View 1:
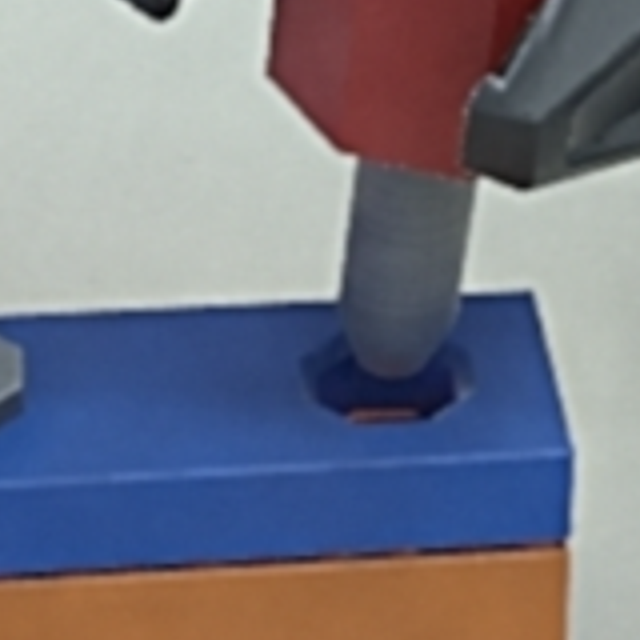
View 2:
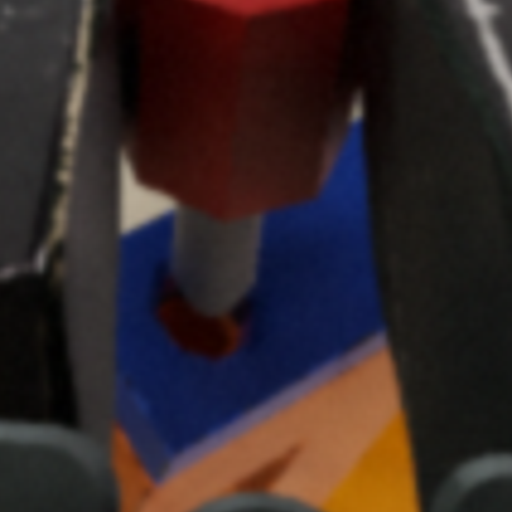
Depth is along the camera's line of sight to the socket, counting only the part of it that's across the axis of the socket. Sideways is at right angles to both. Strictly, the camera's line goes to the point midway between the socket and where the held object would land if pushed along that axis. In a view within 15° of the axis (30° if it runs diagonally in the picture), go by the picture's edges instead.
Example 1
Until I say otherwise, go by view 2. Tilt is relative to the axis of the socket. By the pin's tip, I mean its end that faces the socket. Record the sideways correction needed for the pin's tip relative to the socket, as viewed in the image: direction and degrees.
Left, 13°
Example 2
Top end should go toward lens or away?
toward
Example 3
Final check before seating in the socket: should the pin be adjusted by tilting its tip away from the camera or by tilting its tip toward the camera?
It should be adjusted by tilting its tip 2° away from the camera.
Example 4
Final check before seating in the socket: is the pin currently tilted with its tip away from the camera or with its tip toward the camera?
It is tilted with its tip 2° toward the camera.
